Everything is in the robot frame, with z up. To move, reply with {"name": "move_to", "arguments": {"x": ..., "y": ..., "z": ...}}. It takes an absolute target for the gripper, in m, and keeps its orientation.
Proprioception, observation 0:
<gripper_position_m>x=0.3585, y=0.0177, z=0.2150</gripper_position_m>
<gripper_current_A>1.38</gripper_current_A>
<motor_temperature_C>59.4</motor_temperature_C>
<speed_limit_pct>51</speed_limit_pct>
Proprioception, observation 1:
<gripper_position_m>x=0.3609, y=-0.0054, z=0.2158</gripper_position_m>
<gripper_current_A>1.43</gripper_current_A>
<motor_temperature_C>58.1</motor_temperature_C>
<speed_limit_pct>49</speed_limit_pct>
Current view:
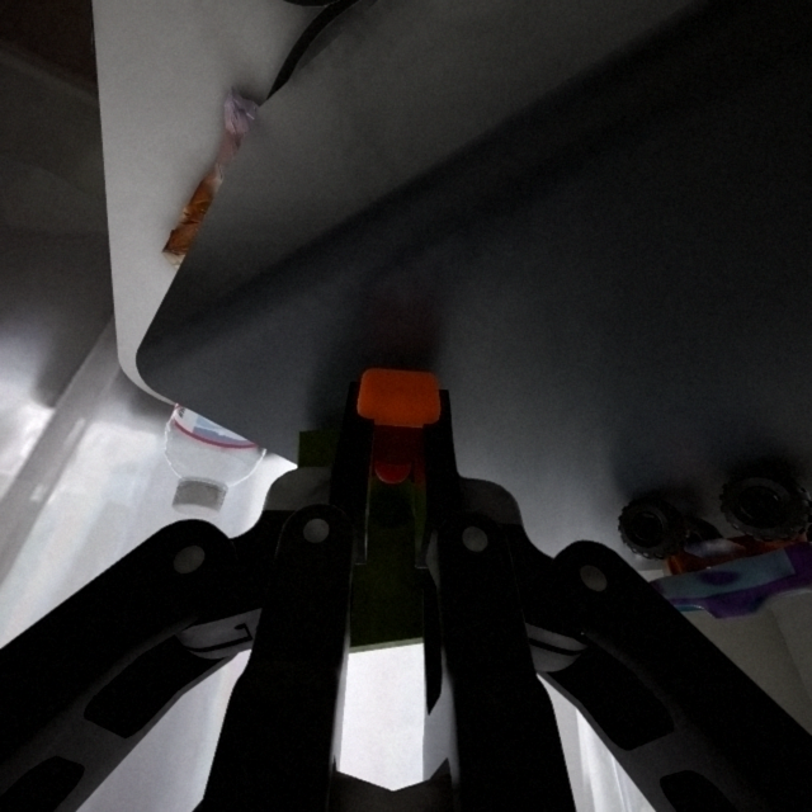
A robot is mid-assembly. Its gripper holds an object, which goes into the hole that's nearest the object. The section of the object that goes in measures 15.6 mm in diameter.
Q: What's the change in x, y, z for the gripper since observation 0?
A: x=0.0024, y=-0.0231, z=0.0008
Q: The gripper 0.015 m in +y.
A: {"name": "move_to", "arguments": {"x": 0.3609, "y": 0.0096, "z": 0.2158}}
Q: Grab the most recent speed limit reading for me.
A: 49%
